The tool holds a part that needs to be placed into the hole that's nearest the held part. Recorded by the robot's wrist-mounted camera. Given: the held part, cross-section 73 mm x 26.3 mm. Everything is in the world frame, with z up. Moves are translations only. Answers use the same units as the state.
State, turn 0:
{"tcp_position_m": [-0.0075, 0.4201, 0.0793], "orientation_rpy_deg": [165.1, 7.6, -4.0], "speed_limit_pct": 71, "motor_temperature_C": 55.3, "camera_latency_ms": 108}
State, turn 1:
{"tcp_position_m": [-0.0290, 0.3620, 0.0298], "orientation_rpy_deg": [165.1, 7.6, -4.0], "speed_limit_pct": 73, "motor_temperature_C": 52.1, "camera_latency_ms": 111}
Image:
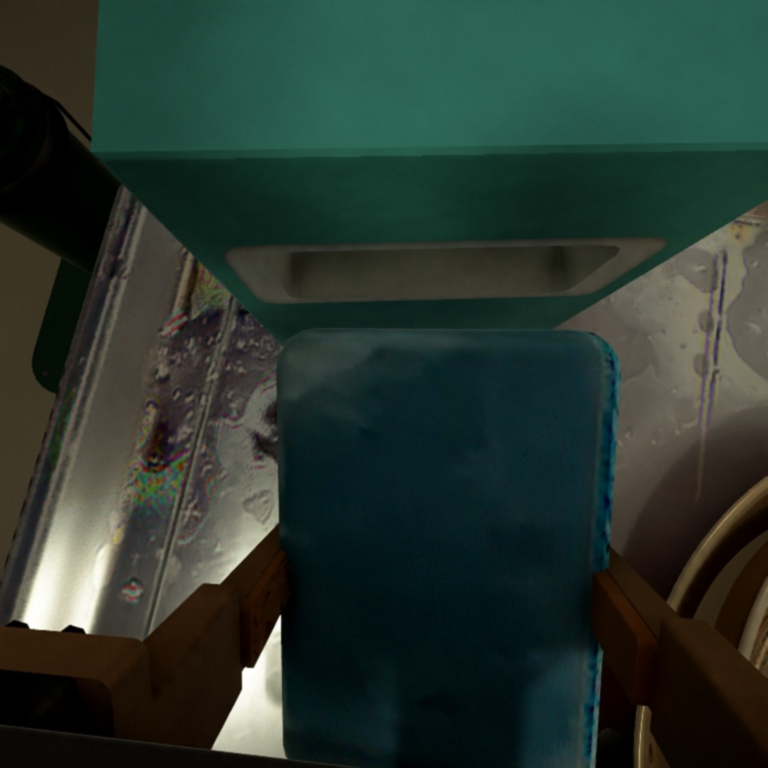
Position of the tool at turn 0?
[-0.0075, 0.4201, 0.0793]

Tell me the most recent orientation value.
[165.1, 7.6, -4.0]
